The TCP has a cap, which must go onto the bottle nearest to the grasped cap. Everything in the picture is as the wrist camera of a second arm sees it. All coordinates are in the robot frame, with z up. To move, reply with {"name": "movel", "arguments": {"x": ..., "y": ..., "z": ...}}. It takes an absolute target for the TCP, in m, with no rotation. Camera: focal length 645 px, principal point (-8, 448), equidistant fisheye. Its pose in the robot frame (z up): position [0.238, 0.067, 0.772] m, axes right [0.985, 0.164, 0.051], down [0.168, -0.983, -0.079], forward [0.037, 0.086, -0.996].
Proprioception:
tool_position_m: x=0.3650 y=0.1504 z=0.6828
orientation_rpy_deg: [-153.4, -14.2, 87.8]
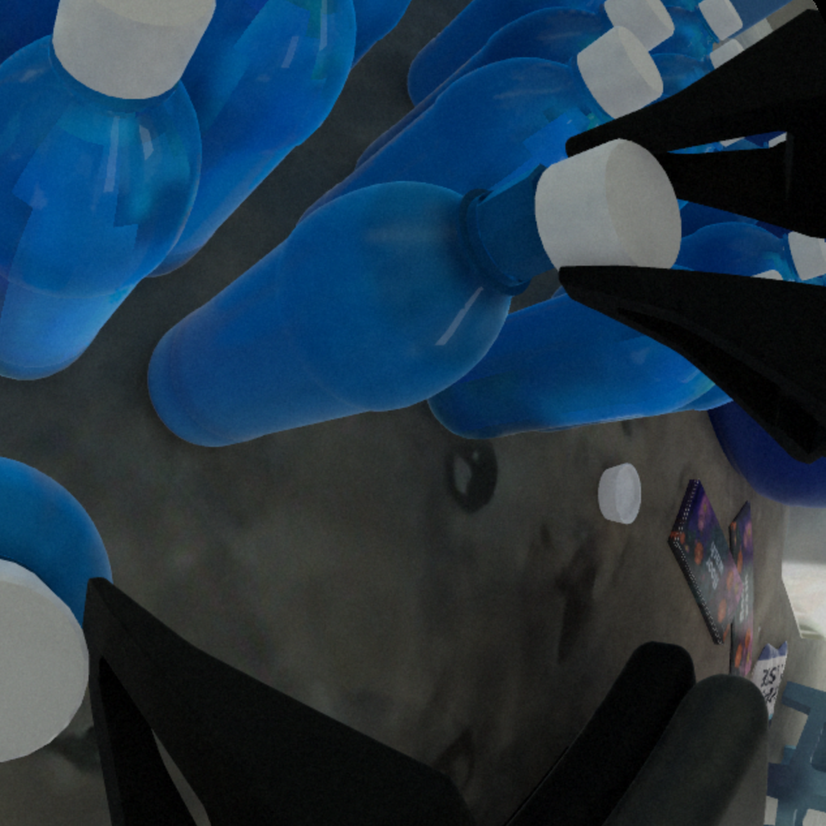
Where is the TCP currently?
x=0.3650 y=0.1504 z=0.6828
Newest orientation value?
[-153.4, -14.2, 87.8]
